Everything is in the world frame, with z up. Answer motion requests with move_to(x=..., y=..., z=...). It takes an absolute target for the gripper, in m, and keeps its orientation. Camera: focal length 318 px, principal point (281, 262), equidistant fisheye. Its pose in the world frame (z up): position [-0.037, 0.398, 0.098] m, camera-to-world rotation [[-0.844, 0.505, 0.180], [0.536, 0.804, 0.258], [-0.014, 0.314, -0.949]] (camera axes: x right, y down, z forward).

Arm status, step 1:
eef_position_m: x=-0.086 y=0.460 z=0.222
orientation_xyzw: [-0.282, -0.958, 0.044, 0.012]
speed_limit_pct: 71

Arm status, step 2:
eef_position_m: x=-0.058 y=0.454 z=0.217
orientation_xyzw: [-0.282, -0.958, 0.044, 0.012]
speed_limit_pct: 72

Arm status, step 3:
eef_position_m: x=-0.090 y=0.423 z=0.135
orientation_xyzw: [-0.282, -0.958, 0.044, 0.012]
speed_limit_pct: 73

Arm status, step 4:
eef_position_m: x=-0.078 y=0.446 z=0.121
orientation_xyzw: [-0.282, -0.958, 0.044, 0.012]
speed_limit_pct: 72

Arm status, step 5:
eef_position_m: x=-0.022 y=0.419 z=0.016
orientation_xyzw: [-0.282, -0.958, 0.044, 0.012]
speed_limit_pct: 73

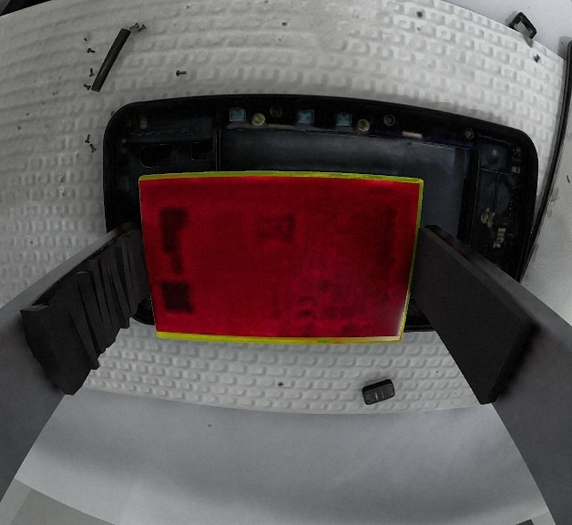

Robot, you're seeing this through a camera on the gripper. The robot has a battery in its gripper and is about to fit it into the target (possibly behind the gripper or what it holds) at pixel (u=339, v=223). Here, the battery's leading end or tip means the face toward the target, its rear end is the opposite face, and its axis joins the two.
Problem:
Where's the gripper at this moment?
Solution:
x=-0.022 y=0.419 z=0.016
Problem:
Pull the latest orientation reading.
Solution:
[-0.282, -0.958, 0.044, 0.012]
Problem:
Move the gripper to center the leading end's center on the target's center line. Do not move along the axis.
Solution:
move_to(x=-0.041, y=0.419, z=0.016)
